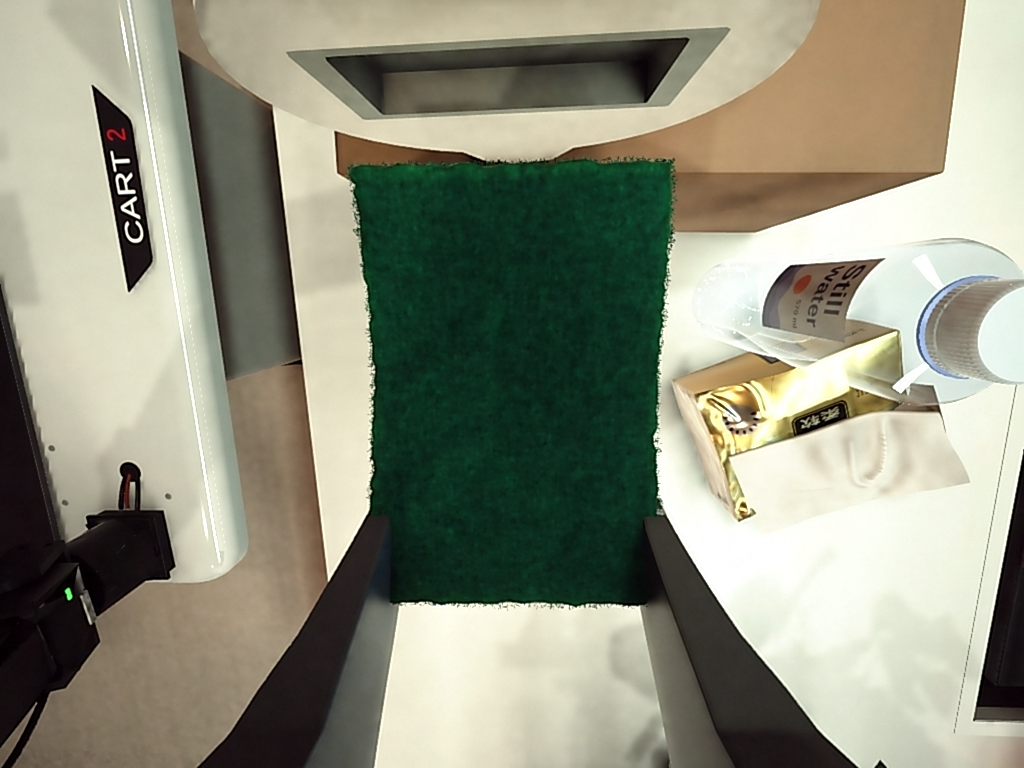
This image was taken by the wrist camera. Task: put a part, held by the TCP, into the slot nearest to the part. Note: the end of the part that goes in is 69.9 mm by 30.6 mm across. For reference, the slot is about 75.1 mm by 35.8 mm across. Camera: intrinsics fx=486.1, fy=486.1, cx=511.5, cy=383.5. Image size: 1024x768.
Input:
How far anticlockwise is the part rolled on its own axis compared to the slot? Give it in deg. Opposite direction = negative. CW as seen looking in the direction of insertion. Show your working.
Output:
Across its leading end, its midline runs from (367, 178) to (658, 172)
Matched to the slot, that would run from (368, 179) to (658, 171)
So it's rolled about 1° clockwise
=> -1

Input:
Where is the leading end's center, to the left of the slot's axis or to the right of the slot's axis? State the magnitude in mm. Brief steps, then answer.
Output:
Leading end at (511, 175), slot at (508, 82)
Gap along the axis ≈ 21.9 mm
Pushed straight in, it lands at (508, 73)
Its miss has a component of 0.6 px to the right
Scale that way ≈ 4.29 px/mm
Offset = 0.6 / 4.29 = 0.1 mm
=> 0.1 mm right

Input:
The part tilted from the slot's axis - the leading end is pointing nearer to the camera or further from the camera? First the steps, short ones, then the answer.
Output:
Leading end at (511, 175)
50 mm back along its center line: (513, 384)
If it were straight, that would be at (516, 382)
The difference has a component of 2.2 px nearer to the camera
At about 0.78 px/mm, that's 2.2 / 0.78 = 2.8 mm
Its rear end leans asin(2.8 / 50) = 3° that way, so its leading end points further from the camera
=> further

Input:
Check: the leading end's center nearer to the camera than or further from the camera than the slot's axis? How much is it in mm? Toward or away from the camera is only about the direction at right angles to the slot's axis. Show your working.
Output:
Leading end at (511, 175), slot at (508, 82)
Gap along the axis ≈ 21.9 mm
Pushed straight in, it lands at (508, 73)
Its miss has a component of 9.6 px nearer to the camera
Scale that way ≈ 1.79 px/mm
Offset = 9.6 / 1.79 = 5.4 mm
=> 5.4 mm nearer

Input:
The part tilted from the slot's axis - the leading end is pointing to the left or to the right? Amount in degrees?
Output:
1° right

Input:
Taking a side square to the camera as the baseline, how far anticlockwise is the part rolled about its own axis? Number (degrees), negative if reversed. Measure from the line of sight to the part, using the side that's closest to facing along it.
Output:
2
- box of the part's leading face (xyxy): [343, 151, 677, 193]
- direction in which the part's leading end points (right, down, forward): [-0.01, -0.99, -0.14]
